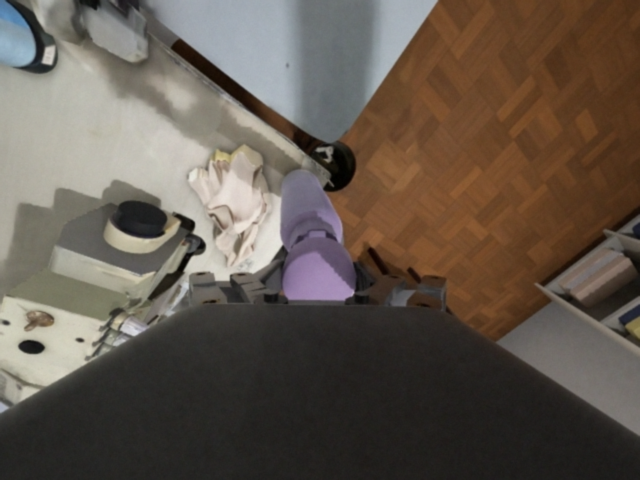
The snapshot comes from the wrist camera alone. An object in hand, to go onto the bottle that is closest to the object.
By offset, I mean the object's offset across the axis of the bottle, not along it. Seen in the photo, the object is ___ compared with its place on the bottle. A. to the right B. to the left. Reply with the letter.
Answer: B
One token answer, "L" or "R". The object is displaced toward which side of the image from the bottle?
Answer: L
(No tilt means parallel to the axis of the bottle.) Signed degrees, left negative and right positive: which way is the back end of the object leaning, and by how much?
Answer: -6°
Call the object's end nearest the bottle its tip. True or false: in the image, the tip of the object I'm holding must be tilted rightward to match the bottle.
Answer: False
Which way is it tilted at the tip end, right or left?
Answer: right
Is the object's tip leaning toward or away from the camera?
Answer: It's leaning away from the camera.
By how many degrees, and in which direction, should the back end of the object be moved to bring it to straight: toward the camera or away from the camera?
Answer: 8°, away from the camera
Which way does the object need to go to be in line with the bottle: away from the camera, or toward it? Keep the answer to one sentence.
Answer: It needs to go away from the camera.
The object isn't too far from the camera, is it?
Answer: No, it isn't.
